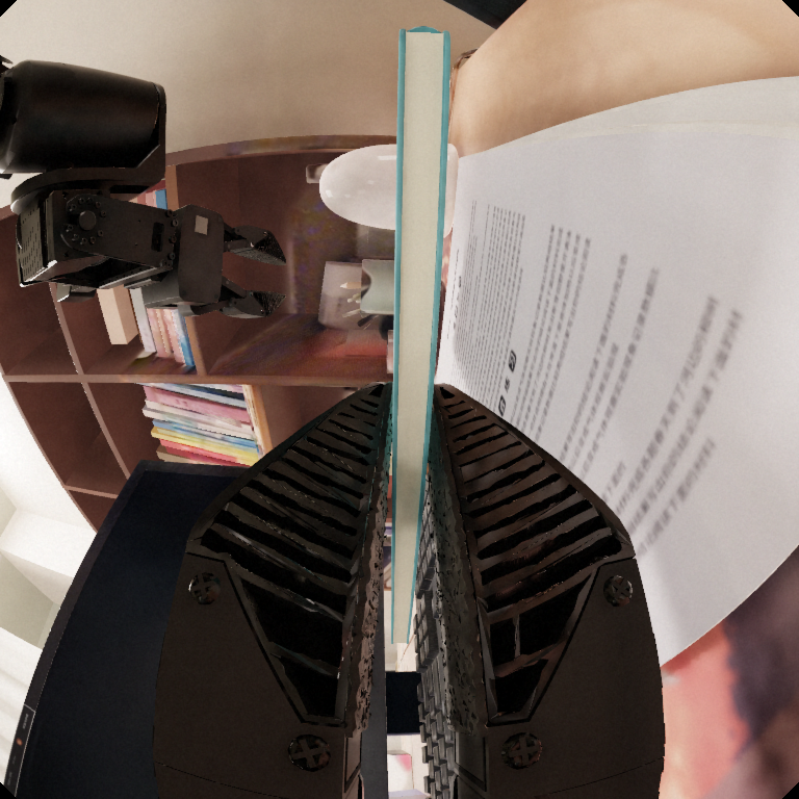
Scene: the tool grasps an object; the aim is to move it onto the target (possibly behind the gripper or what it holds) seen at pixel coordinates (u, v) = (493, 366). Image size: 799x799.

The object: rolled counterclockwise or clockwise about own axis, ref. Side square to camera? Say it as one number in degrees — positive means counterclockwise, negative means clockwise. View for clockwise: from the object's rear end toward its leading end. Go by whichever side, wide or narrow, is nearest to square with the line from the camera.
-20

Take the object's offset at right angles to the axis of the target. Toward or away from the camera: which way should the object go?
Away from the camera

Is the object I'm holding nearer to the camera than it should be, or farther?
It's nearer than it should be.

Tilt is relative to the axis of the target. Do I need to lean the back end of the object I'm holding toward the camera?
Yes.

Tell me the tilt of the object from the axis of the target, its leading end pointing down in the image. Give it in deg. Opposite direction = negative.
-1

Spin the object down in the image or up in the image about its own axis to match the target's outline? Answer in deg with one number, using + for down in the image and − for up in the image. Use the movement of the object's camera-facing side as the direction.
0

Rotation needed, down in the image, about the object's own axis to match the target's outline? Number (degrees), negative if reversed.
0

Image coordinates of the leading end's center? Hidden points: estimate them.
(412, 310)

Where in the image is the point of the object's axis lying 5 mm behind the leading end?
(400, 309)

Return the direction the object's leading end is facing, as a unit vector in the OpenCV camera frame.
[1.00, 0.02, 0.00]

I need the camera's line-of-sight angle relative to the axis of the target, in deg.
72 degrees

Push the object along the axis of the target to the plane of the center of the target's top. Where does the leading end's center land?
(505, 316)

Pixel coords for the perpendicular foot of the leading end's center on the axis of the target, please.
(407, 362)
